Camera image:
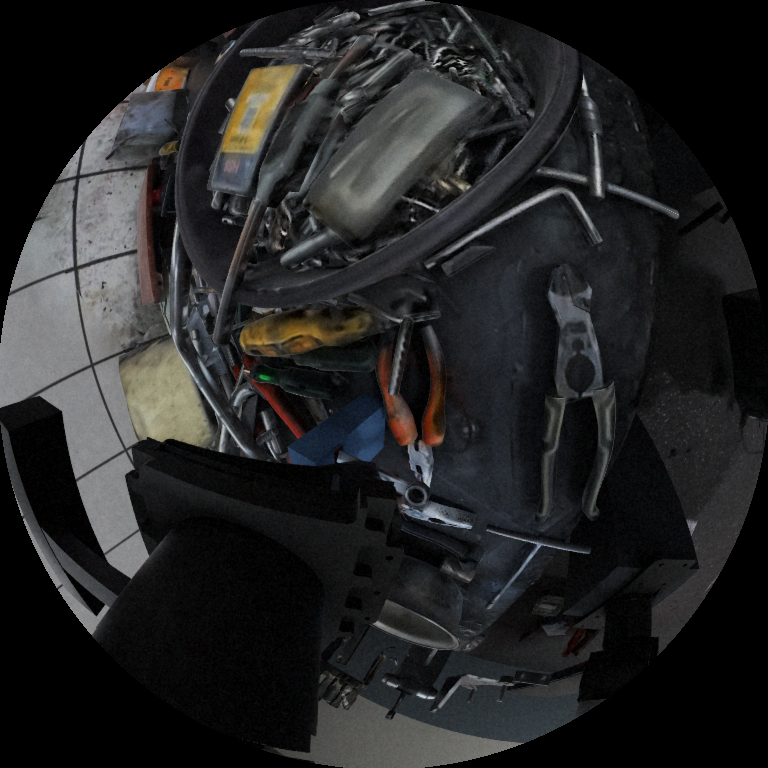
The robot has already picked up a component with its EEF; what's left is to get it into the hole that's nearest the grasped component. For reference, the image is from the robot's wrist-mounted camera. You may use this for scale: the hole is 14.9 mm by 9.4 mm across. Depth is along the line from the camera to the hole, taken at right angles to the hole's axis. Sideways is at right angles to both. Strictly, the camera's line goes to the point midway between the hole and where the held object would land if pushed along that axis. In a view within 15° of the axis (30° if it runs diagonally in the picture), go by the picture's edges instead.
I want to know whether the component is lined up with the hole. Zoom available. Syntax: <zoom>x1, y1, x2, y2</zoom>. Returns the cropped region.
<zoom>270, 420, 370, 520</zoom>
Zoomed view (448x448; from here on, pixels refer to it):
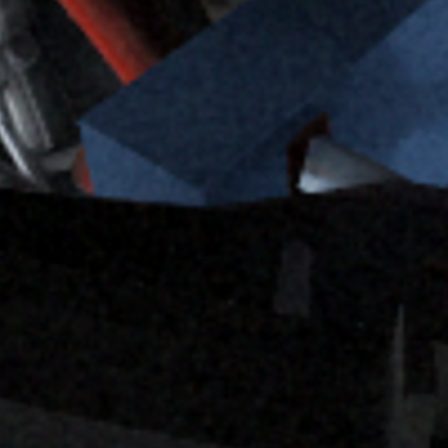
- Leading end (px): x=310, y=160
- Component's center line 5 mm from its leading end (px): x=337, y=174
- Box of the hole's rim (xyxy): [288, 114, 329, 216]
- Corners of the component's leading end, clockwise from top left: x=310, y=138, x=323, y=132, x=310, y=181, x=298, y=188
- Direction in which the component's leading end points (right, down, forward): [-0.88, -0.33, 0.35]
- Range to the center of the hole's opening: 18.9 cm
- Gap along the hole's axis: 2.1 mm
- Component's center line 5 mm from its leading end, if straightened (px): x=337, y=173

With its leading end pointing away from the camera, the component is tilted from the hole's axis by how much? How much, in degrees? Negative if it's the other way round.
-5

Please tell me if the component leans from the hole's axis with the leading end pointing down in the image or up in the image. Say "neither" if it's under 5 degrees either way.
neither

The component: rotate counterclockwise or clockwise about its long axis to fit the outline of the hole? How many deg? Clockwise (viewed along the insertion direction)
Can't tell exactly from this view: probably between 15 degrees counterclockwise and 51 degrees counterclockwise. A closer look or another angle would help.

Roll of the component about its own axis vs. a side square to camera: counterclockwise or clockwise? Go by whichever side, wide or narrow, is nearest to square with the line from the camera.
Counterclockwise

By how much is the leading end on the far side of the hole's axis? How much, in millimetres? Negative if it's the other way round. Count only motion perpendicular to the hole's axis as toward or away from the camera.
-4.6

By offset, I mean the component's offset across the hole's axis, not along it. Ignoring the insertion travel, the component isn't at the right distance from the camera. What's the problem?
It's too close to the camera.

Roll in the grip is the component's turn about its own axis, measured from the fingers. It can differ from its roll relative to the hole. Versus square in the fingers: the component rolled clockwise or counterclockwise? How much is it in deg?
Hard to tell from this view: somewhere between 12 degrees clockwise and 24 degrees counterclockwise. A closer look or another angle would help.
